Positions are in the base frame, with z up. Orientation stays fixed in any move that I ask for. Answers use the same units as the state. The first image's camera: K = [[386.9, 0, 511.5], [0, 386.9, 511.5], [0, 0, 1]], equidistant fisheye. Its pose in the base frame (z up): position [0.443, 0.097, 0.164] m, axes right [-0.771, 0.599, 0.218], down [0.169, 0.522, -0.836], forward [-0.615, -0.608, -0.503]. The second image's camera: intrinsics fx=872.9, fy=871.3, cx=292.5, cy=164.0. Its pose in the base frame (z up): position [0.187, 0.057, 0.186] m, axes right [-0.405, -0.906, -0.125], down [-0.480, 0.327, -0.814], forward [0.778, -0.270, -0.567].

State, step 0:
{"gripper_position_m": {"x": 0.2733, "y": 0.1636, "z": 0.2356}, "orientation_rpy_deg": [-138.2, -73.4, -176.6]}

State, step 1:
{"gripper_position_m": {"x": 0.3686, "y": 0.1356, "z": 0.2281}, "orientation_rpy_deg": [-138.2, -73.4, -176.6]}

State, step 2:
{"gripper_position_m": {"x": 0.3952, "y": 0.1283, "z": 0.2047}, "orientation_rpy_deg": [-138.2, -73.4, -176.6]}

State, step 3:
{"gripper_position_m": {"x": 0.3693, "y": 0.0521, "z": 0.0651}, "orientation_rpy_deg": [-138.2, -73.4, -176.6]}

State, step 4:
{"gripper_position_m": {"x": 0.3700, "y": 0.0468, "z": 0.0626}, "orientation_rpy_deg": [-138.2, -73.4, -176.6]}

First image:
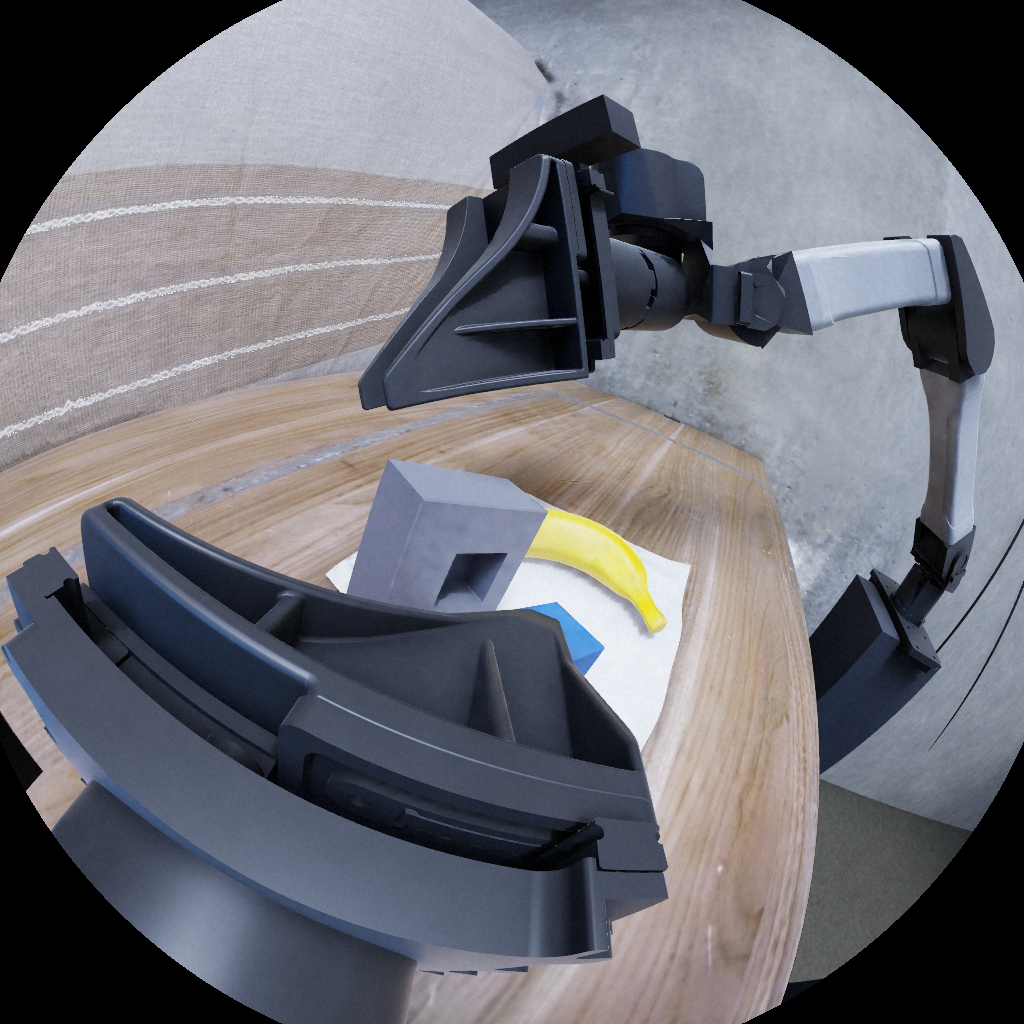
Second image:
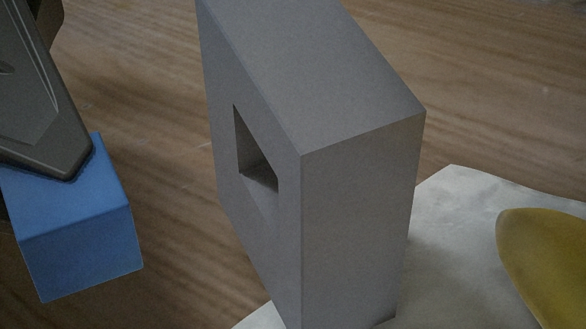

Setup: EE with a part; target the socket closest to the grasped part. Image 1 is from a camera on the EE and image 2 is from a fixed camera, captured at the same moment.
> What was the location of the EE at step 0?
{"x": 0.2733, "y": 0.1636, "z": 0.2356}
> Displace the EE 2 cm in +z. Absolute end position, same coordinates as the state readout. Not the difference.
{"x": 0.3700, "y": 0.0468, "z": 0.0826}
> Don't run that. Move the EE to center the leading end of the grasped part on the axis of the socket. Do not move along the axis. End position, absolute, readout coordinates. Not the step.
{"x": 0.3672, "y": 0.0468, "z": 0.0576}
